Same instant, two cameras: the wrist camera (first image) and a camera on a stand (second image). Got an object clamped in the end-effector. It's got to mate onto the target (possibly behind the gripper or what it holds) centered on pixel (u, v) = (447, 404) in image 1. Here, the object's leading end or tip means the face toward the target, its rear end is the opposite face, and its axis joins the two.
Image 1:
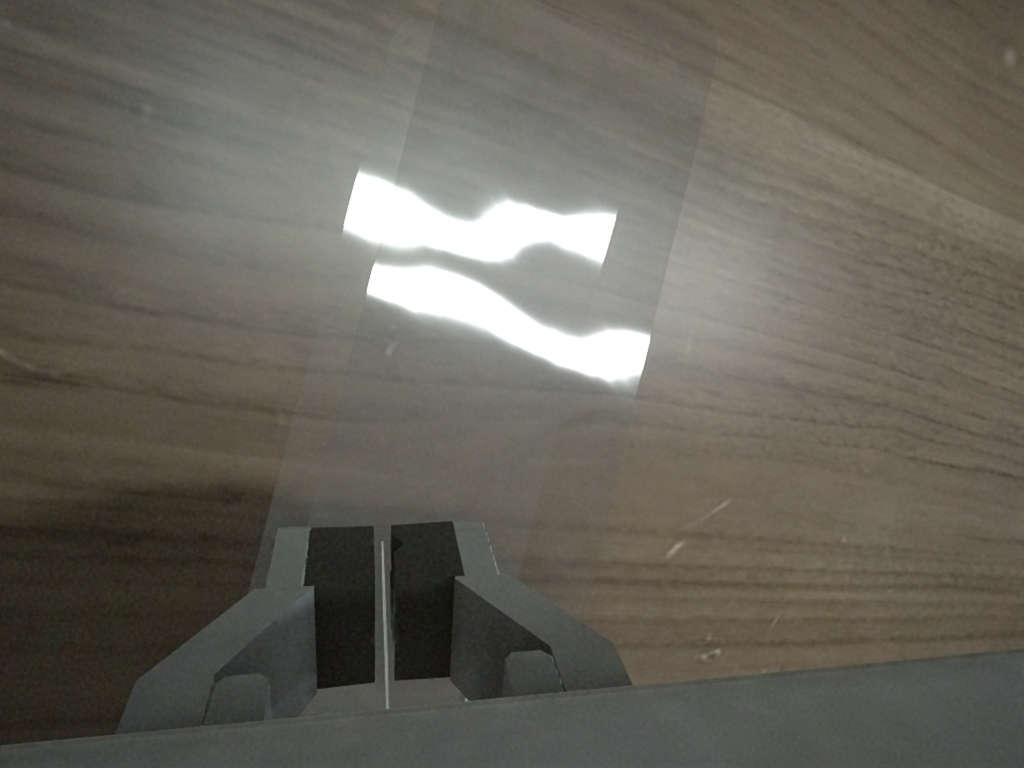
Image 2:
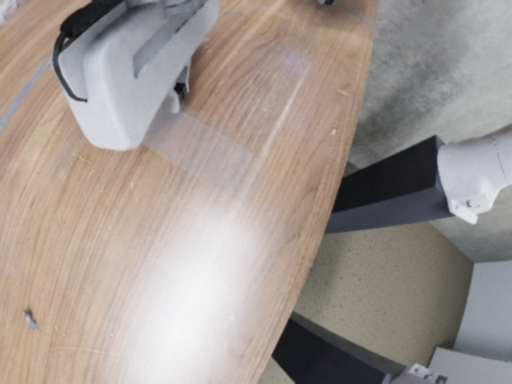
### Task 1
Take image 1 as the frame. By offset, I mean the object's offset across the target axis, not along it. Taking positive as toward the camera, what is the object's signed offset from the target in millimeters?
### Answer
-1.2 mm

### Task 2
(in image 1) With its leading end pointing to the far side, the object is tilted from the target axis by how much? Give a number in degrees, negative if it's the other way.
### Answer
1

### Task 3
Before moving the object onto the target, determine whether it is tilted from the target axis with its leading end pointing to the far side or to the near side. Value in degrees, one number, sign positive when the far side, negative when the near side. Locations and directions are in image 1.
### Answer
1

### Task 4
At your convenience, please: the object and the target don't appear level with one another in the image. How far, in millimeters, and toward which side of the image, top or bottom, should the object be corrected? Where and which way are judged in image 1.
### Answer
Toward the bottom, 18.5 mm

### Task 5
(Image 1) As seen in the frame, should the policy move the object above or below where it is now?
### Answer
Below

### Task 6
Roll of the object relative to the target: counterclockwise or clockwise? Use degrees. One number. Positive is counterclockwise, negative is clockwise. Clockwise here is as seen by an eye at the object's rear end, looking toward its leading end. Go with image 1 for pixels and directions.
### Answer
-1

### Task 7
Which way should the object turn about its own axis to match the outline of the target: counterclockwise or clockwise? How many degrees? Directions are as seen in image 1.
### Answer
1 degree counterclockwise
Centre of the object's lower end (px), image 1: (515, 333)
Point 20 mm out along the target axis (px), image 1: (478, 419)
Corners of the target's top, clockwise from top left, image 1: (396, 4), (652, 121), (490, 734), (212, 727)
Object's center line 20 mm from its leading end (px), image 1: (561, 331)
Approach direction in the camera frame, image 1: [-0.38, -0.13, 0.91]
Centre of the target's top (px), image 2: (185, 141)
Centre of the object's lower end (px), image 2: (198, 144)
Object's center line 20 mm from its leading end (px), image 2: (201, 136)
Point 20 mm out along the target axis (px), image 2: (185, 134)
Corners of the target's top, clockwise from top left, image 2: (150, 93), (255, 153), (229, 199), (117, 132)
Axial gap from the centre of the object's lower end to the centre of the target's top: 21.1 mm
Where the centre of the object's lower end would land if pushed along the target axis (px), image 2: (197, 151)
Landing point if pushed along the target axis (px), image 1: (478, 327)

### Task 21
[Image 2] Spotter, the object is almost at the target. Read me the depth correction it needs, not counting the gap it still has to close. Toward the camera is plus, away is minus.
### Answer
-11.0 mm
